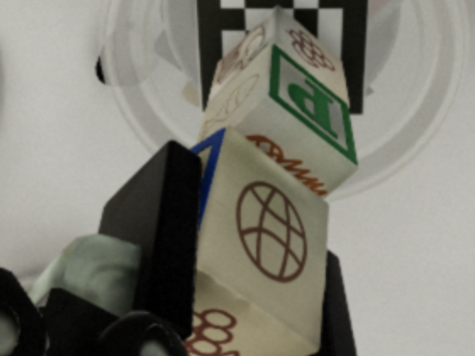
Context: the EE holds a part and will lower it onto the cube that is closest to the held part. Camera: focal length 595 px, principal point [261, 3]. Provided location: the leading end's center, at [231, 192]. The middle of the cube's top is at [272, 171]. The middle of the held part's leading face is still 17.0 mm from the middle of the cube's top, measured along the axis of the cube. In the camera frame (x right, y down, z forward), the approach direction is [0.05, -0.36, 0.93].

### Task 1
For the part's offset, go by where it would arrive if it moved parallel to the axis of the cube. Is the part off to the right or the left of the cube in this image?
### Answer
The left
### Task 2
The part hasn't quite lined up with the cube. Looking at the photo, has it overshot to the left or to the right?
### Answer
It has overshot to the left.
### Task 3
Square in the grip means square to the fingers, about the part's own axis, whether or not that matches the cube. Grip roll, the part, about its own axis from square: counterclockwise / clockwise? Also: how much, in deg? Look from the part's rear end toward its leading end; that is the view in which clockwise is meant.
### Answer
3 deg clockwise
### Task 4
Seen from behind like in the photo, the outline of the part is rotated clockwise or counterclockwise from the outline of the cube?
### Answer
clockwise
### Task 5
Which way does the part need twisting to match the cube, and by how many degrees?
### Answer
Counterclockwise, 5°
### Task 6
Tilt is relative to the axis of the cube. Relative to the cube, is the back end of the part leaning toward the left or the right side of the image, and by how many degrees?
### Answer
Toward the left side, 4 degrees
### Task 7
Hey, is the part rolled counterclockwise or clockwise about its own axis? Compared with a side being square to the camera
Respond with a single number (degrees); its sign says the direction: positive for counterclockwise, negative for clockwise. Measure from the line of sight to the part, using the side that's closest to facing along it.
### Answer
-35
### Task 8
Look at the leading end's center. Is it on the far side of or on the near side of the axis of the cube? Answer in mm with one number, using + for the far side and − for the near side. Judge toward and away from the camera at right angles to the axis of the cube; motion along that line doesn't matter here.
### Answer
-6.3
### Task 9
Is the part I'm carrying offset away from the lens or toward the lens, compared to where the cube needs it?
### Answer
It's offset toward the lens.
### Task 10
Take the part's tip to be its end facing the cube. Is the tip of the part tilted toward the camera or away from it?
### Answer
toward
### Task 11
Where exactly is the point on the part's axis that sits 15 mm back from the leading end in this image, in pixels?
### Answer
[217, 258]
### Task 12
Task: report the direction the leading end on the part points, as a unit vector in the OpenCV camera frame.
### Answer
[0.14, -0.56, 0.82]
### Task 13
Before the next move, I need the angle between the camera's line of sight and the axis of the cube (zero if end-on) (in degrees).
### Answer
37
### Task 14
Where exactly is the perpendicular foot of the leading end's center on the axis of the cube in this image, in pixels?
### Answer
[270, 221]
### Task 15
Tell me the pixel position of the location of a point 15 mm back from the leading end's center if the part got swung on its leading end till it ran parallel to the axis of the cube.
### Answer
[223, 245]
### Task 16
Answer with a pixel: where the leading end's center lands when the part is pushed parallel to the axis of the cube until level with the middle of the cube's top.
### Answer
[238, 145]
